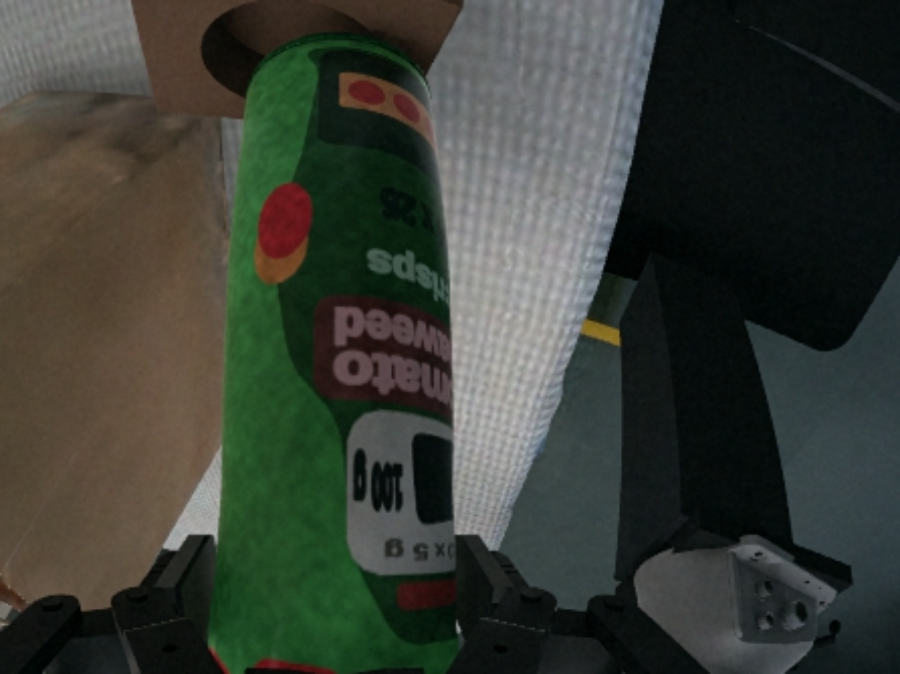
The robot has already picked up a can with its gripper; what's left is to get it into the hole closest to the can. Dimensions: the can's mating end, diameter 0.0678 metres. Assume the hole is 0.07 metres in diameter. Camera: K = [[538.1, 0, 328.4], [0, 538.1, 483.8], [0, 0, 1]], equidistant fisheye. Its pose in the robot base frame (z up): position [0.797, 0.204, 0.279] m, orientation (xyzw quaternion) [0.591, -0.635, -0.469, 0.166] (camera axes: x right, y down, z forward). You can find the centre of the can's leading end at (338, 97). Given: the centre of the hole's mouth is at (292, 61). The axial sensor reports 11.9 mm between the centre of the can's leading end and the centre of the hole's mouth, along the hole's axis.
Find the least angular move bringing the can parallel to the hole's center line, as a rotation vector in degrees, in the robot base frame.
[-8, -6, -6]
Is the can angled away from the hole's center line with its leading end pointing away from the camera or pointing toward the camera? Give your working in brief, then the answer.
If it were straight, the can would be seen about 52° from end-on
It's seen about 43° from end-on
Its rear end leans 52 - 43 = 9° toward the camera, so its leading end points away from the camera
Answer: away
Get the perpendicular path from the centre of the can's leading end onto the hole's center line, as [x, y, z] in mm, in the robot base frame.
[10.6, 14.7, 7.9]
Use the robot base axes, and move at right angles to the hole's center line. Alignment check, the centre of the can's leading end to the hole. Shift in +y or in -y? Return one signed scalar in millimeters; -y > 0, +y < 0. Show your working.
Move right ≈ -19.5 mm, along [-0.42, -0.85, -0.31]
Move away from the camera ≈ -3.5 mm, along [-0.68, 0.53, -0.51]
y: -19.5 × -0.85 + -3.5 × 0.53 = 14.7 mm
Answer: -14.7
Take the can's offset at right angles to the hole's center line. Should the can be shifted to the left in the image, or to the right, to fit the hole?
It should be shifted to the left.
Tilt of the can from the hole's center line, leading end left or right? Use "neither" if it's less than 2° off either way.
left
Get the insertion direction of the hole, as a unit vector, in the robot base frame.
[0.60, 0.00, -0.80]
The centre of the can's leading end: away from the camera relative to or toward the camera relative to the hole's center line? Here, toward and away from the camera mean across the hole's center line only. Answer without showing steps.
away
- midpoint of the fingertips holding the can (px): (333, 565)
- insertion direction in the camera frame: [0.13, -0.99, -0.05]
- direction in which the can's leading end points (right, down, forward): [0.01, -0.99, 0.11]
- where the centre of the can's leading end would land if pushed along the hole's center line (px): (342, 74)
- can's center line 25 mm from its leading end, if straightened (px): (330, 148)
